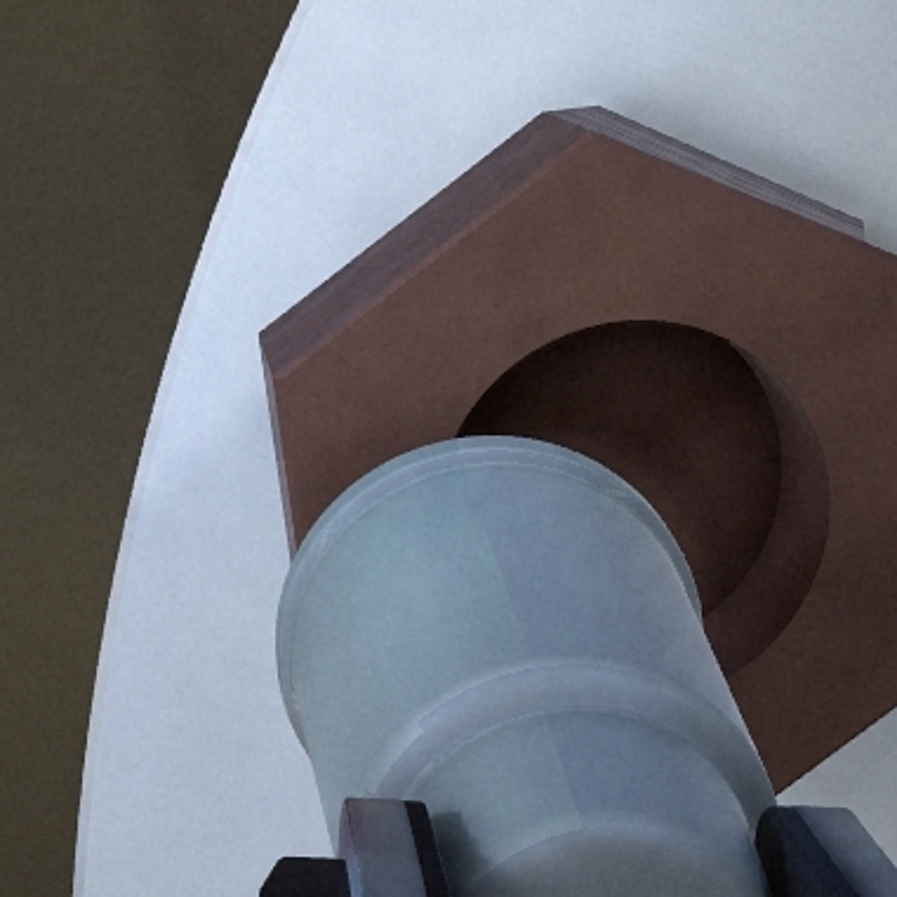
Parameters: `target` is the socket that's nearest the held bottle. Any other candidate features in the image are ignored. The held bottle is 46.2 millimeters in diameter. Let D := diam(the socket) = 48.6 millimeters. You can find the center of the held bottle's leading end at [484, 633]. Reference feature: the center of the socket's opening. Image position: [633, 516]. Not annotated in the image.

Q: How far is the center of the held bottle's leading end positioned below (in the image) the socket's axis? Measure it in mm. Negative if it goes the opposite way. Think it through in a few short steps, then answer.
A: Leading end at [484, 633], socket at [633, 516]
Gap along the axis ≈ 22.7 mm
Pushed straight in, it lands at [452, 572]
Its miss has a component of 52.8 px toward the bottom of the picture
Scale that way ≈ 7.94 px/mm
Offset = 52.8 / 7.94 = 6.6 mm
Final answer: +6.6
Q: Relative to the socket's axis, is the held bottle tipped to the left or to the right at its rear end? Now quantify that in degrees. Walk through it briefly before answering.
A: Leading end at [484, 633]
50 mm back along its center line: [561, 858]
If it were straight, that would be at [583, 825]
The difference has a component of 20.2 px to the left
At about 11.5 px/mm, that's 20.2 / 11.5 = 1.8 mm
Its rear end leans asin(1.8 / 50) = 2° that way, so its leading end points to the right
Final answer: 2° left
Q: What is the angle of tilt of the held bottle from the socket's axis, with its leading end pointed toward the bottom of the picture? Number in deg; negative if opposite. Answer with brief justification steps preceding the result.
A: Leading end at [484, 633]
50 mm back along its center line: [561, 858]
If it were straight, that would be at [583, 825]
The difference has a component of 34.0 px toward the bottom of the picture
At about 10.89 px/mm, that's 34.0 / 10.89 = 3.1 mm
Its rear end leans asin(3.1 / 50) = 4° that way, so its leading end points toward the top of the picture
Final answer: -4
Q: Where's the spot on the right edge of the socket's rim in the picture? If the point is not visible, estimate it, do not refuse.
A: [829, 514]
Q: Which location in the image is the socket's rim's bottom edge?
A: [626, 706]
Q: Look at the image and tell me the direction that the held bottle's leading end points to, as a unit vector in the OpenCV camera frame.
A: [-0.02, -0.24, 0.97]
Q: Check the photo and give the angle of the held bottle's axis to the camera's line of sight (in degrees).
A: 24
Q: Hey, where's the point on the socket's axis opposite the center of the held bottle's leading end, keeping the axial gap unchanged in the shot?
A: [683, 572]
